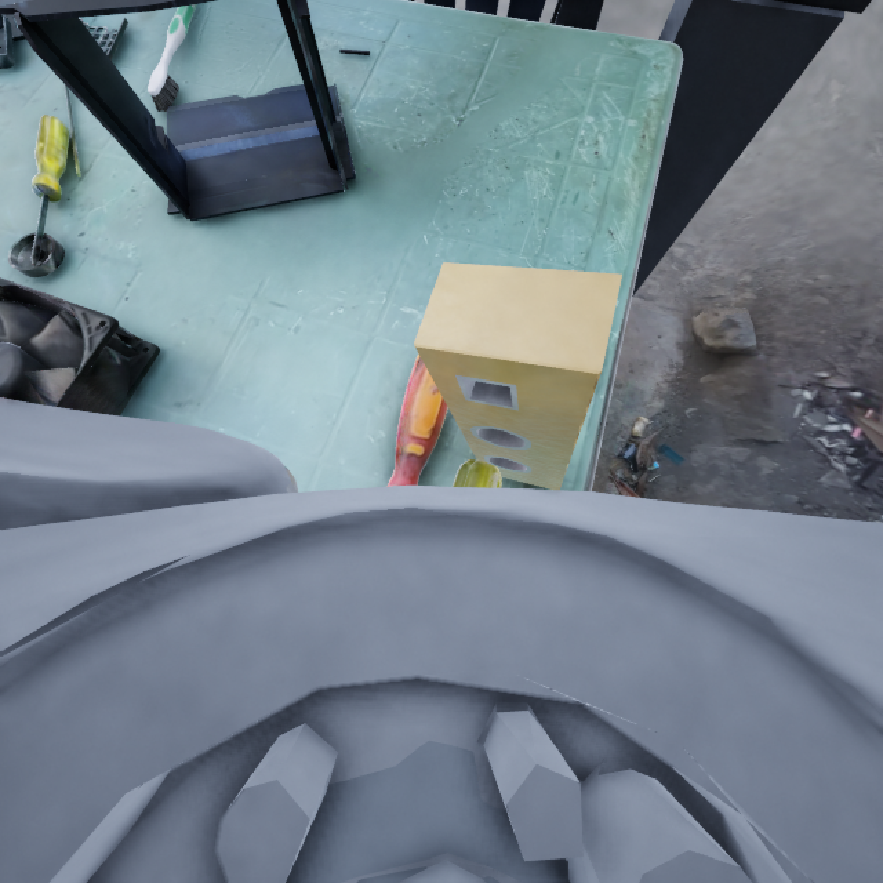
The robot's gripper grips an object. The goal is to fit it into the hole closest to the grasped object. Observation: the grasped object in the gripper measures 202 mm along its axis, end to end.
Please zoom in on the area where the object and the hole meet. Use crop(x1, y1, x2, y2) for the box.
crop(380, 380, 520, 520)
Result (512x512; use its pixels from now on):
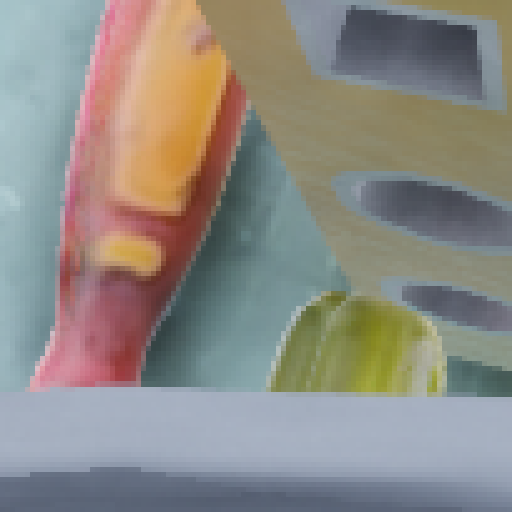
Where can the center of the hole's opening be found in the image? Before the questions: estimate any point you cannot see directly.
(440, 214)
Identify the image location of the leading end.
(377, 312)
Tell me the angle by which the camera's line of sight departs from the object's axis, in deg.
75
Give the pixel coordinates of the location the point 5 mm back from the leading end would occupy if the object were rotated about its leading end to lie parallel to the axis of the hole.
(366, 354)
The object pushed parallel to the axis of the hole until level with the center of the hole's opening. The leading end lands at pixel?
(410, 196)
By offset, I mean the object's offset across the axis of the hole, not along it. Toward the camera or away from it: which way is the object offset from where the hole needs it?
Toward
